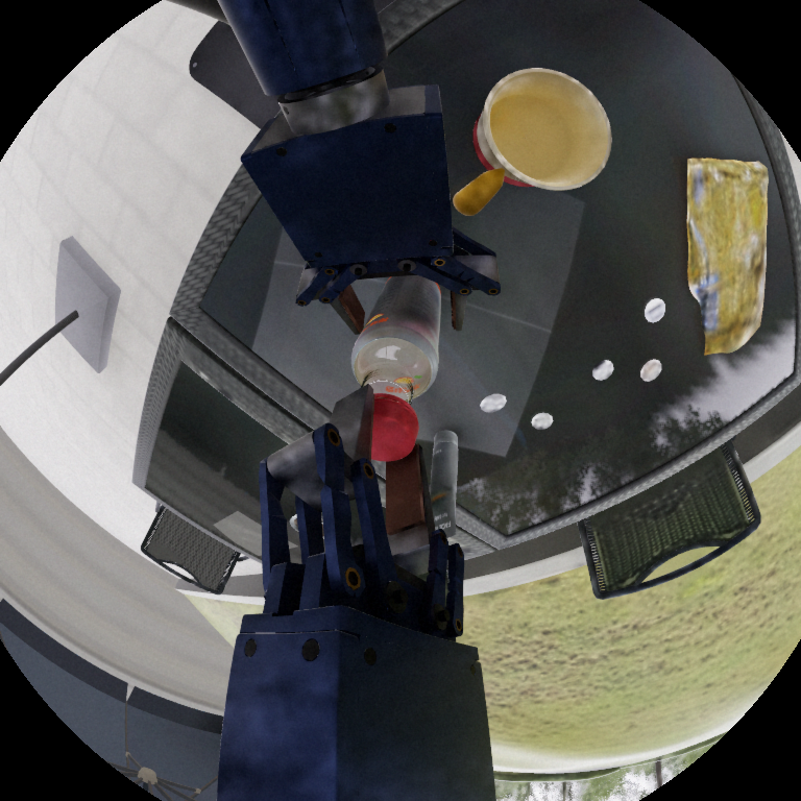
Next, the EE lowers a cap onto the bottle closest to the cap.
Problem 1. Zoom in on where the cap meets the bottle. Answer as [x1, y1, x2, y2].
[340, 330, 450, 440]
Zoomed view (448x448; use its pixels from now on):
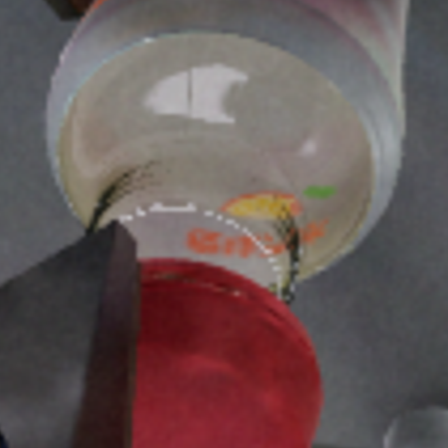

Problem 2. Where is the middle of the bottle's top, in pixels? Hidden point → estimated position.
[184, 285]

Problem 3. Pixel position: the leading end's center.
[183, 355]

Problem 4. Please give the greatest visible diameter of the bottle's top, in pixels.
206 px

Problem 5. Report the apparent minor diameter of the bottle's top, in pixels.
154 px

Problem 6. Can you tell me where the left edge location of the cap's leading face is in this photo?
[52, 324]

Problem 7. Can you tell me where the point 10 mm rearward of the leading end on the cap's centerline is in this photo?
[171, 407]

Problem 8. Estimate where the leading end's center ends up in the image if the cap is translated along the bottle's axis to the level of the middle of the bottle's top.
[196, 302]

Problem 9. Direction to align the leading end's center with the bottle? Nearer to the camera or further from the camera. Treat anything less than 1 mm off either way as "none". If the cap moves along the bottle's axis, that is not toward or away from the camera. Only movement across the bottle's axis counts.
nearer

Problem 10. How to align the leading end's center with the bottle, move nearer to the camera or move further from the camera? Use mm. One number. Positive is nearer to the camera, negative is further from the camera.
3

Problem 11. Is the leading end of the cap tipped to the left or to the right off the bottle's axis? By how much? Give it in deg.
left, 0.2°

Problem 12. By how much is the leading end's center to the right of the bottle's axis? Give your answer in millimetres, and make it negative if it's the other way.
2

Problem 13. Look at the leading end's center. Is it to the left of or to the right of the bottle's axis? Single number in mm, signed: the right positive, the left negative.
2
